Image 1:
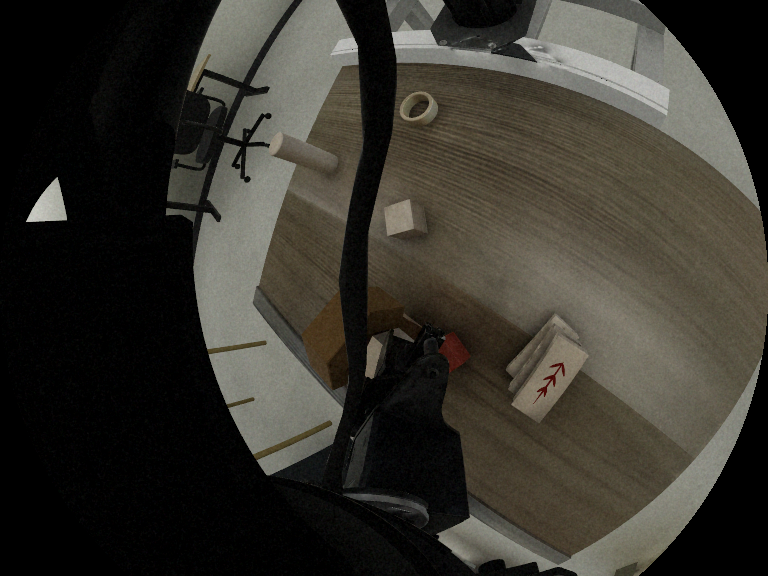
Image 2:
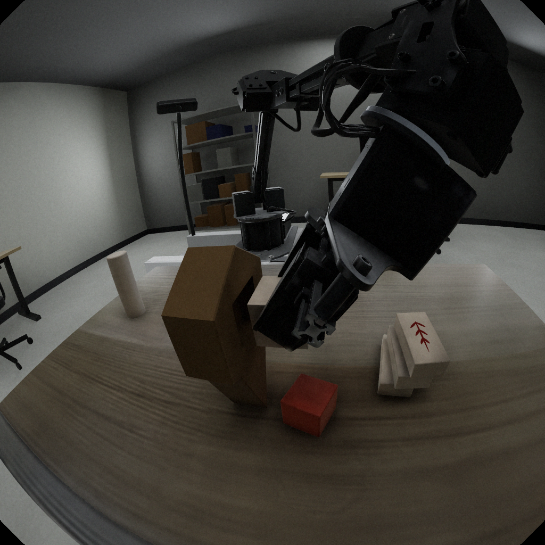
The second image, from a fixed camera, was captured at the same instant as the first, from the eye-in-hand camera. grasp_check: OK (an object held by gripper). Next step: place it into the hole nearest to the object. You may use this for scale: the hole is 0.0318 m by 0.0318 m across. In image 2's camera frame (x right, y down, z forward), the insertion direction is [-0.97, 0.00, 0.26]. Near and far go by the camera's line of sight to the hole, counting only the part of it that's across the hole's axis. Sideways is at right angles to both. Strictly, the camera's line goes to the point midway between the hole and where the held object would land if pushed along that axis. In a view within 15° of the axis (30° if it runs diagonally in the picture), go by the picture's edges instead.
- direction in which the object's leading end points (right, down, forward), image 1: [-0.69, -0.53, 0.49]
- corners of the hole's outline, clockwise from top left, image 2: (252, 275), (259, 320), (243, 354), (231, 304)
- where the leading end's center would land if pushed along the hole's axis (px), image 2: (251, 310)
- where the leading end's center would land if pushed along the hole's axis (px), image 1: (373, 343)
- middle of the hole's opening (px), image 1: (368, 349)
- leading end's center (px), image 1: (378, 347)
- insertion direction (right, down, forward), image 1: [-0.71, -0.52, 0.48]
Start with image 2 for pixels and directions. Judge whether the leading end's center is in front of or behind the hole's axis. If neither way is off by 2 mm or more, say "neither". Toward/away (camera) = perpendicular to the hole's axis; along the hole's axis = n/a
behind
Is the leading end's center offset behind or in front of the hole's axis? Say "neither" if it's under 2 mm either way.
behind
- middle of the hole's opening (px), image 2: (247, 314)
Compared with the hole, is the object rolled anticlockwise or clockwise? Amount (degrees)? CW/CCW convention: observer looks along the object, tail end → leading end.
3° anticlockwise
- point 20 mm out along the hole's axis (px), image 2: (283, 315)
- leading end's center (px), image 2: (259, 310)
